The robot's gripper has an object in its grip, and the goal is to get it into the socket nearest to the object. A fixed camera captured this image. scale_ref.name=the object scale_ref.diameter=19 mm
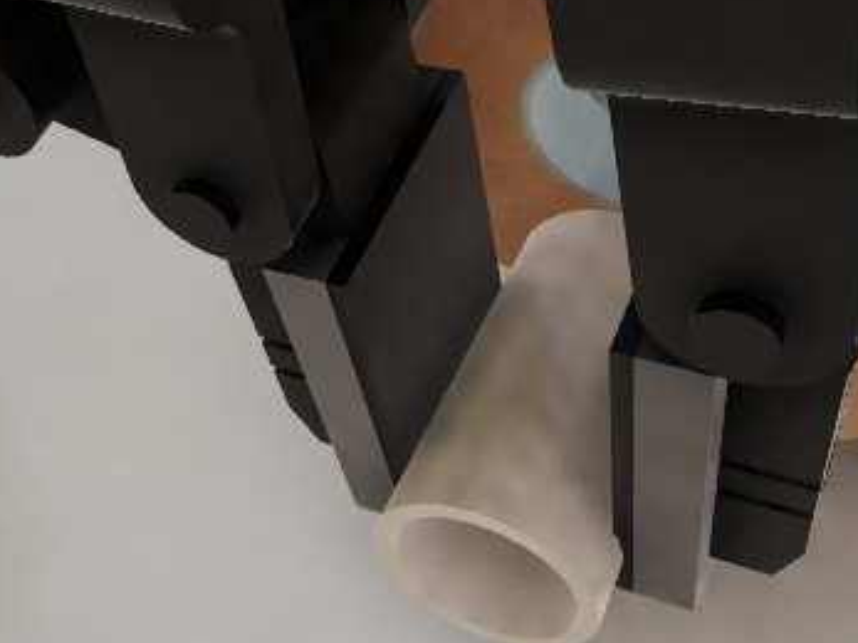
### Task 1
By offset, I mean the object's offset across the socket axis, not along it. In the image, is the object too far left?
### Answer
No
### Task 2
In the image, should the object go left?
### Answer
Yes
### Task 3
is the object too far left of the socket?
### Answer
no
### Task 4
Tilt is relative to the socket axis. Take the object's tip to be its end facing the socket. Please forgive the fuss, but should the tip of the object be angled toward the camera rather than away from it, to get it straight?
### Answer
Yes
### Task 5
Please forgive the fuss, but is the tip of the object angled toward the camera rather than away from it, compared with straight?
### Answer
No
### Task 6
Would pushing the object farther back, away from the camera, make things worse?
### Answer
Yes
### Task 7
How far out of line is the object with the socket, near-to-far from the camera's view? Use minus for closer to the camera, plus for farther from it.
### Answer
+4.0 mm
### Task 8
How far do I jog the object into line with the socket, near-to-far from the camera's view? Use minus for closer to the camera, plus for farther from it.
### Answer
-4.0 mm
